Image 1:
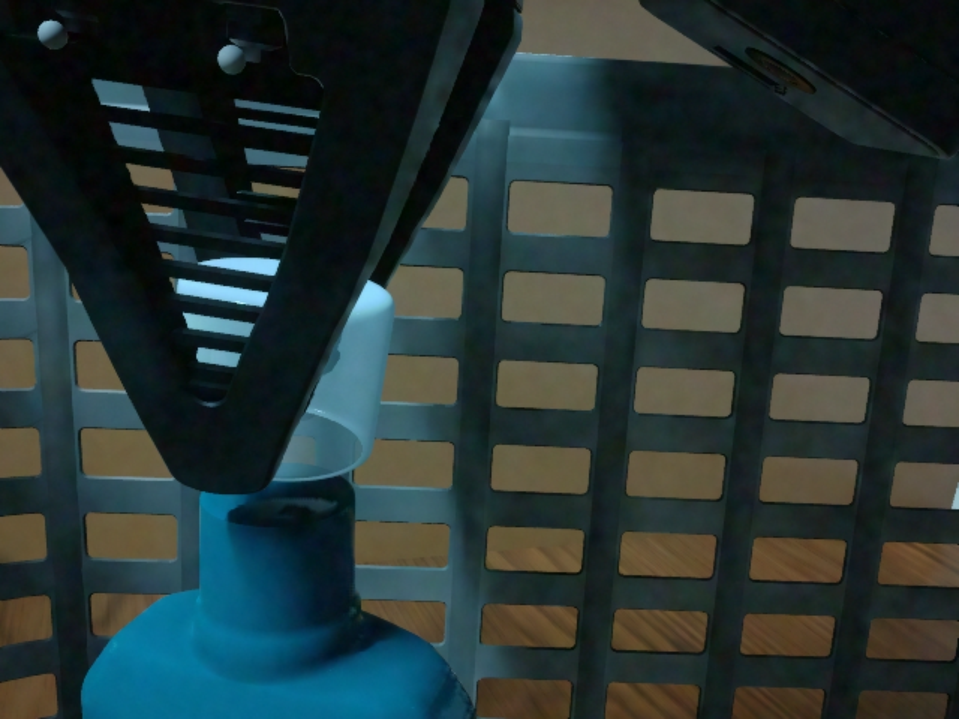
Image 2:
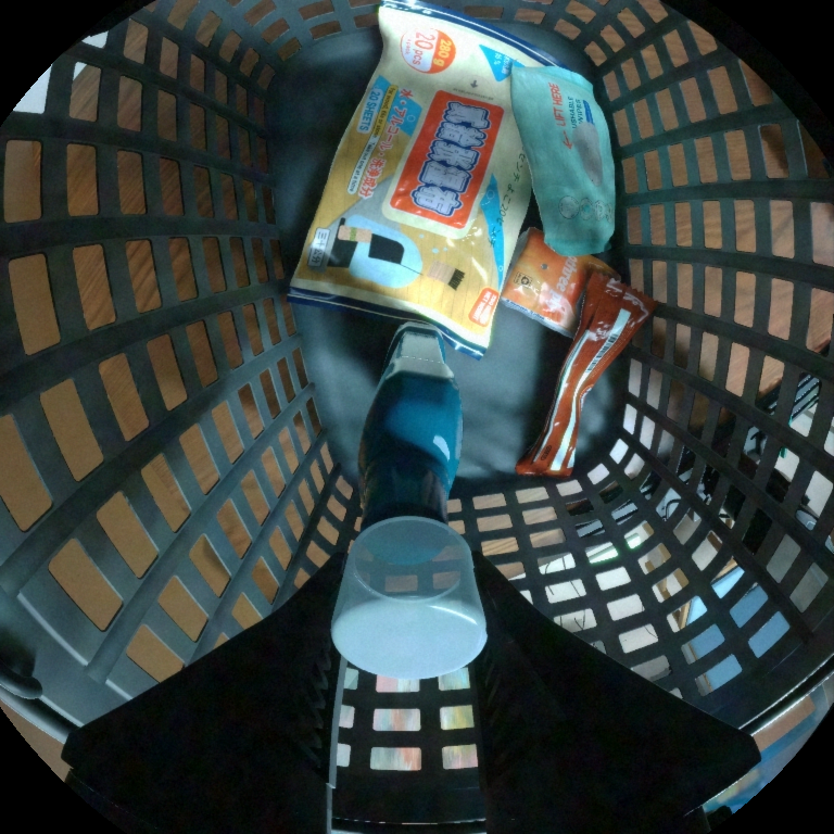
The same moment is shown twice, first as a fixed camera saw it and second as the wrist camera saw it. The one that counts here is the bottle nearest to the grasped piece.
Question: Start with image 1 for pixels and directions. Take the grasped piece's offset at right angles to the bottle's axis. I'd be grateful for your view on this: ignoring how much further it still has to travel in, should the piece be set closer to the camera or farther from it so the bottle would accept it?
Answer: farther
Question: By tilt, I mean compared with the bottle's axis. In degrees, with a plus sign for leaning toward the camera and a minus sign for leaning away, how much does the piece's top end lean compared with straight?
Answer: +2°
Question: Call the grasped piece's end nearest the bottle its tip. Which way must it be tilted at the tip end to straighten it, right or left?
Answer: right
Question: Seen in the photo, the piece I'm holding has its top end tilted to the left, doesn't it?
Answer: No
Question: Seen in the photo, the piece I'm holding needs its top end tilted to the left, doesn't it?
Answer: Yes
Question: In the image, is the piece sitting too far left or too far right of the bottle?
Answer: Left
